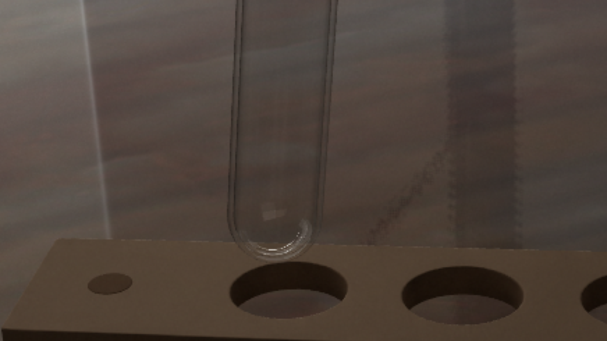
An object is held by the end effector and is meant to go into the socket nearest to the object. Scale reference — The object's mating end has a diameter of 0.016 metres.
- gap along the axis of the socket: 2.8 mm
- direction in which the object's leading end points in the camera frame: [-0.04, 0.90, 0.44]
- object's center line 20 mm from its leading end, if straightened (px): (265, 150)
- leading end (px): (272, 258)

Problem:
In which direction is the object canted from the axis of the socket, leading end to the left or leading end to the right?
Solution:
left
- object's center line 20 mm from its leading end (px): (278, 149)

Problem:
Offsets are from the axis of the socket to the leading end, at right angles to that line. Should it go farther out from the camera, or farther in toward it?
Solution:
Farther in toward the camera, 6.1 mm.
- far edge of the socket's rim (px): (286, 262)

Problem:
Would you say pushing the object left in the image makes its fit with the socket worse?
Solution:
Yes

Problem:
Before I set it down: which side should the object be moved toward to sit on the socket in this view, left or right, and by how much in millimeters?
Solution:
Right, 2.4 millimeters
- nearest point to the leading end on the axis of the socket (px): (287, 274)
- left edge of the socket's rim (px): (229, 292)
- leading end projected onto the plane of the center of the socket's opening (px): (273, 273)
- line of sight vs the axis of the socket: 62°
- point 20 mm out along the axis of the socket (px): (282, 180)
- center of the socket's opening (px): (288, 289)
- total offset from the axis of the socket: 6.5 mm
